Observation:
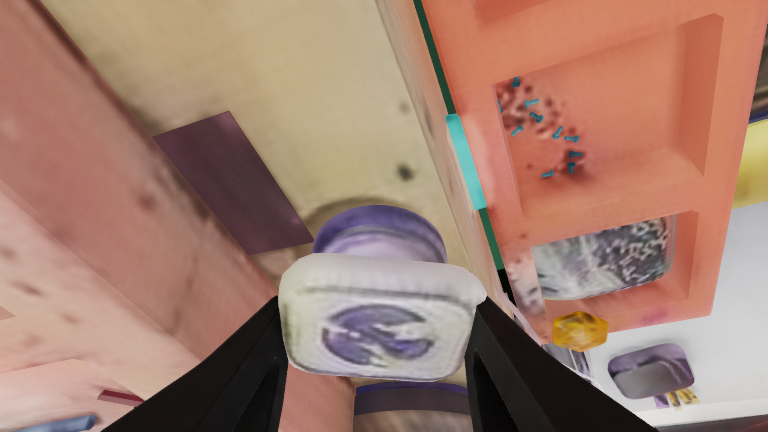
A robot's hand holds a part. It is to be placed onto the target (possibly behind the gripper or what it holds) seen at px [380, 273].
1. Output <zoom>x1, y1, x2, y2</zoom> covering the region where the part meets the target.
<zoom>240, 150, 520, 430</zoom>
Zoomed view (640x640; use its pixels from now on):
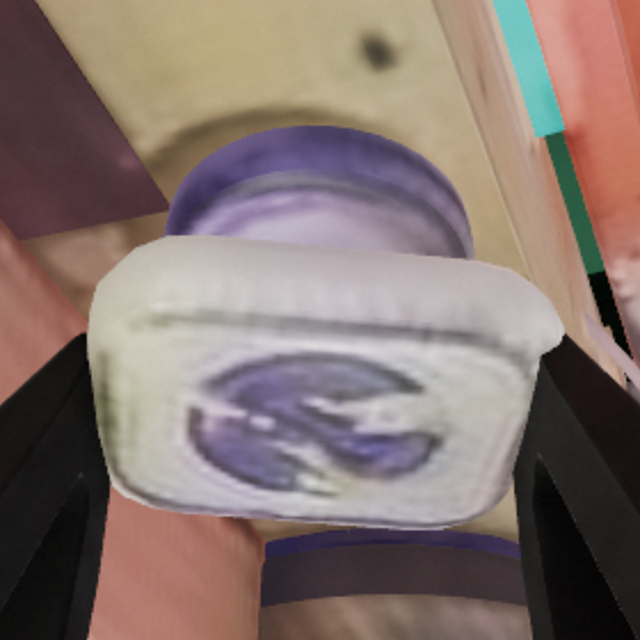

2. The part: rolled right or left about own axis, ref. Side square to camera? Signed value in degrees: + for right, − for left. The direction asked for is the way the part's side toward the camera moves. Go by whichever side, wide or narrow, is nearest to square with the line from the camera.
6

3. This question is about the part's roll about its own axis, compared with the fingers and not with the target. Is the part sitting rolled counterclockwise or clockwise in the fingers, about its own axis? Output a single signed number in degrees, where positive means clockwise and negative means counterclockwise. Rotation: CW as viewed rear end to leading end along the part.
7

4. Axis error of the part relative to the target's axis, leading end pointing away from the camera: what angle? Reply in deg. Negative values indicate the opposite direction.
1

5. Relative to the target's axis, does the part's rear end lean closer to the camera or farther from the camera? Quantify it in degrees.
closer, 1°

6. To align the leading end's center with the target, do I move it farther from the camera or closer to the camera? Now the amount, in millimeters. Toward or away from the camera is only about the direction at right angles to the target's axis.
closer, 3.6 mm
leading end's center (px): (318, 353)
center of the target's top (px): (320, 281)
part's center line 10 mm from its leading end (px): (316, 432)
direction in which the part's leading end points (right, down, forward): [0.01, -0.67, 0.74]
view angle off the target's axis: 51°
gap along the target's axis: 7.1 mm
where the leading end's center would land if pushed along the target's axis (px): (318, 301)
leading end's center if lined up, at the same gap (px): (319, 333)
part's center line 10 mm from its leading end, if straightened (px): (317, 433)
